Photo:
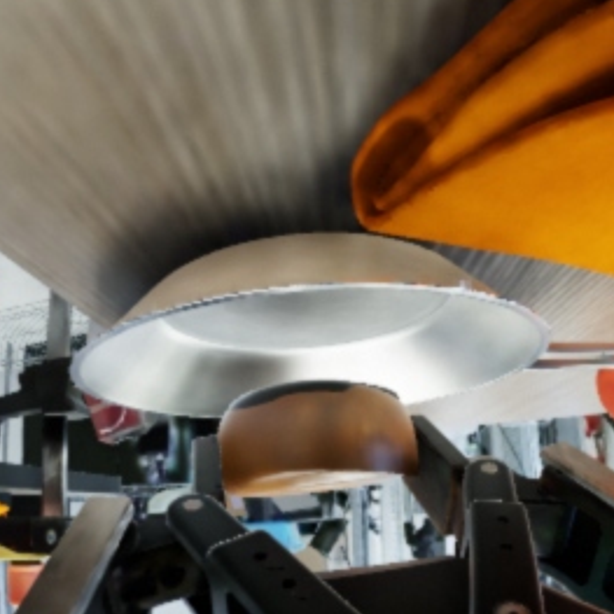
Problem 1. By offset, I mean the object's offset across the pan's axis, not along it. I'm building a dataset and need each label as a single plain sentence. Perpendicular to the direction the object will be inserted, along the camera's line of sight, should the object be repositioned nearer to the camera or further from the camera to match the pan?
It should be repositioned nearer to the camera.
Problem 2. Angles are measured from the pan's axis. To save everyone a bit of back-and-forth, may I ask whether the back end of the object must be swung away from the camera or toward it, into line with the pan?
Away
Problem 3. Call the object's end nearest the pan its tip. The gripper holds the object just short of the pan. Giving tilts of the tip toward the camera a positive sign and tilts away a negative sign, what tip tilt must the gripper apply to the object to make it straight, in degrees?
+2°
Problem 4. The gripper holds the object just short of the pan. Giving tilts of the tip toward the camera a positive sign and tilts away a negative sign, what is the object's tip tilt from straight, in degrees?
-2°
